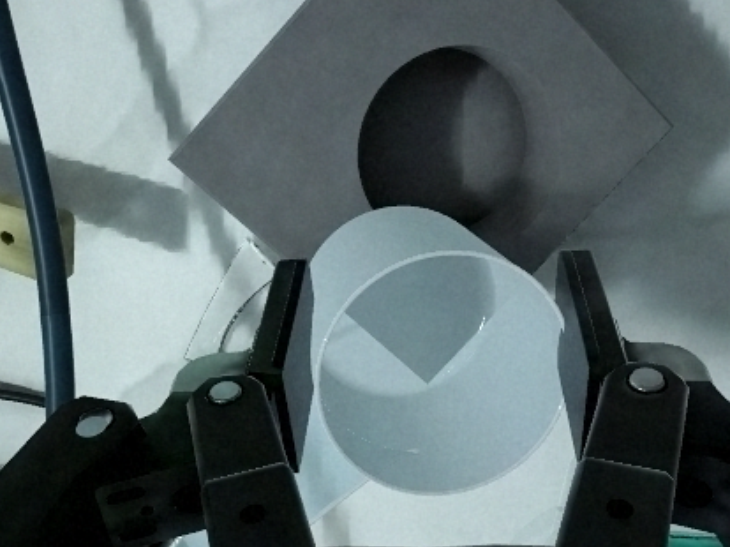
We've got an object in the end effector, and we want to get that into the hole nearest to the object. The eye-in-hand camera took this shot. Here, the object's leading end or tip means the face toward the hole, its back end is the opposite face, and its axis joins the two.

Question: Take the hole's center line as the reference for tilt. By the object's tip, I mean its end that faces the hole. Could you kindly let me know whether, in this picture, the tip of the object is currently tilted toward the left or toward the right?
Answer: The tip is tilted toward the left.
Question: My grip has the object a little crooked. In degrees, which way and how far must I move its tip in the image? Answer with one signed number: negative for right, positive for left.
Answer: -2.4°
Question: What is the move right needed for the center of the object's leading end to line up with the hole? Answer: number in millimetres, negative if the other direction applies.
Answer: 15.7
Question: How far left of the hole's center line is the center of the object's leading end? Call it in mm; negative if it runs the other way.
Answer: 15.7
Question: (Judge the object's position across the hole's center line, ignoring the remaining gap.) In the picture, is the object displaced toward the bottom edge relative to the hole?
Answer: Yes
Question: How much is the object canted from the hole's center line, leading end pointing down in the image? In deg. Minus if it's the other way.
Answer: -2.3
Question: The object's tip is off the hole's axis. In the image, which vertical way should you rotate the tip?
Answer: Down
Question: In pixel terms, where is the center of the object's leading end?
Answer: [397, 301]
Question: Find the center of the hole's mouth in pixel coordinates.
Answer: [460, 154]
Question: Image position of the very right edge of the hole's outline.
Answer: [561, 152]
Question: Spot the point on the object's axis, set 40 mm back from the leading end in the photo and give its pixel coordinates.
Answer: [437, 364]
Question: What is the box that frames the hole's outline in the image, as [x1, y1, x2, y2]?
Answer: [357, 44, 561, 256]
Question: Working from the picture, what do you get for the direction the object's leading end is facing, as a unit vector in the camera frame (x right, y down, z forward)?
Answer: [-0.17, -0.32, 0.93]
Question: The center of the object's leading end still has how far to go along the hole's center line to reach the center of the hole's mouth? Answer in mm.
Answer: Can't tell exactly when looking along the axis: roughly 2 to 23 mm. A look from the side would help.
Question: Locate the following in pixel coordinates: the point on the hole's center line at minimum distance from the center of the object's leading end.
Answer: [468, 157]
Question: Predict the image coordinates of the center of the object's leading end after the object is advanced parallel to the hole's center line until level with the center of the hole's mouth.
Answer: [392, 293]
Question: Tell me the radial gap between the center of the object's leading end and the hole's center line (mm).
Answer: 35.9 mm
